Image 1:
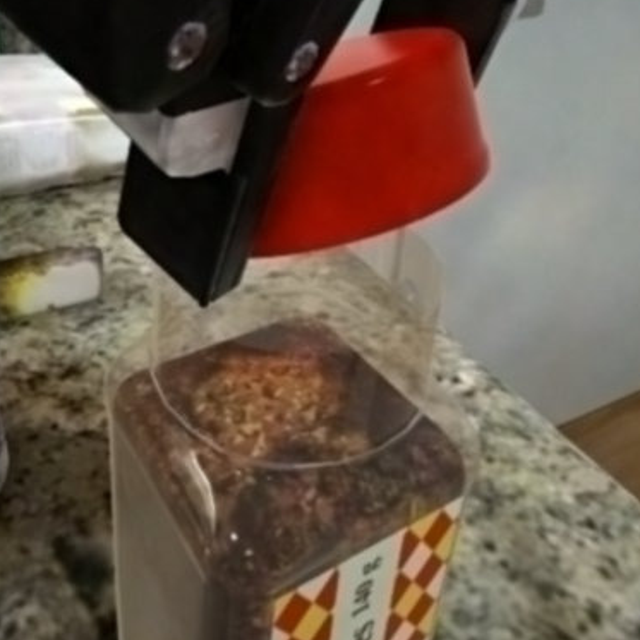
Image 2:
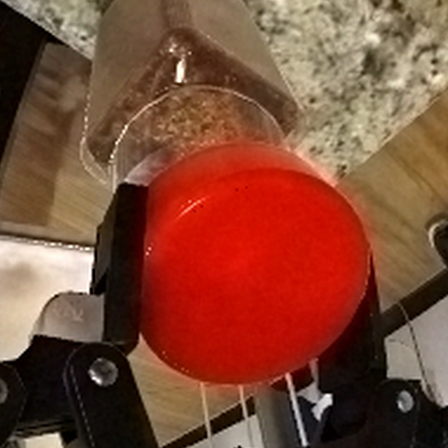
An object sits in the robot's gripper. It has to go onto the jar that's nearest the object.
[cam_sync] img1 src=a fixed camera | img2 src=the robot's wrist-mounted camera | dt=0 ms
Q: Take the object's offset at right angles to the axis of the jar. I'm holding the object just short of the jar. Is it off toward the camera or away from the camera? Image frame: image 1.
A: It's off away from the camera.
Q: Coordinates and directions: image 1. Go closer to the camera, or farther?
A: Closer.
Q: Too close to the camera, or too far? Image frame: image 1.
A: Too far.
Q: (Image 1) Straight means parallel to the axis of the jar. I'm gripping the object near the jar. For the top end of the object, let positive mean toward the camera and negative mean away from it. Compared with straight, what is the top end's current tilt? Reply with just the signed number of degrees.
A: -10
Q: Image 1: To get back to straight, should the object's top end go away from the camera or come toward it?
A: Toward
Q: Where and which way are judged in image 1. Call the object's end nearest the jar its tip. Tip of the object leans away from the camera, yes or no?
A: No
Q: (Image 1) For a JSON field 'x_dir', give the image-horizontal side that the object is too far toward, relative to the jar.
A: right
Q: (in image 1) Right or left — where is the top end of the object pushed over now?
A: It is pushed over to the left.
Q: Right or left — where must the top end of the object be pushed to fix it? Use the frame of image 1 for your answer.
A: It must be pushed to the right.
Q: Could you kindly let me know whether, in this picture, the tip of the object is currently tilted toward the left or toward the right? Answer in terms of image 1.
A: The tip is tilted toward the right.
